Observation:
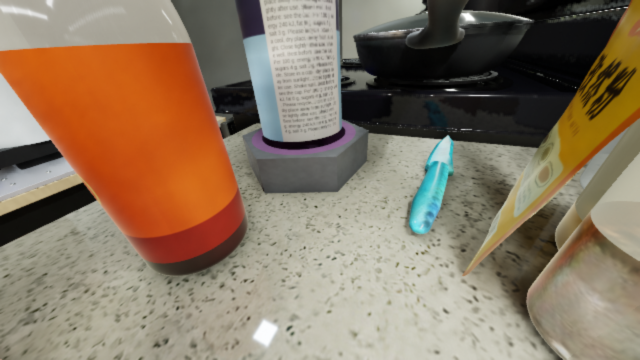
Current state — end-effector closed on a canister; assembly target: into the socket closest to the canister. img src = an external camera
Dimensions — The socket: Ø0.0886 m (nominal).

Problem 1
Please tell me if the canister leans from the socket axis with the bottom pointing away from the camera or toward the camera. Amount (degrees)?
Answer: toward, 3°
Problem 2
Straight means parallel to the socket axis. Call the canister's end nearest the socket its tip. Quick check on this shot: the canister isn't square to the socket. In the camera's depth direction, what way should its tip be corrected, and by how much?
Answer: Away from the camera, 3°
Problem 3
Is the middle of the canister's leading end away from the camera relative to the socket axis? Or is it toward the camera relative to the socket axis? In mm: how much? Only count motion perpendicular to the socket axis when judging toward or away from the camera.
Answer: Unclear from this view: somewhere between 4 mm toward and 10 mm away. A closer look or another angle would help.
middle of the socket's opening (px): (303, 132)
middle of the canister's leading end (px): (302, 128)
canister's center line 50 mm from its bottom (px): (297, 77)
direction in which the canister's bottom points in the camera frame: [0.07, 0.87, 0.49]
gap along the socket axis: 4 mm
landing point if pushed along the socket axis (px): (303, 132)
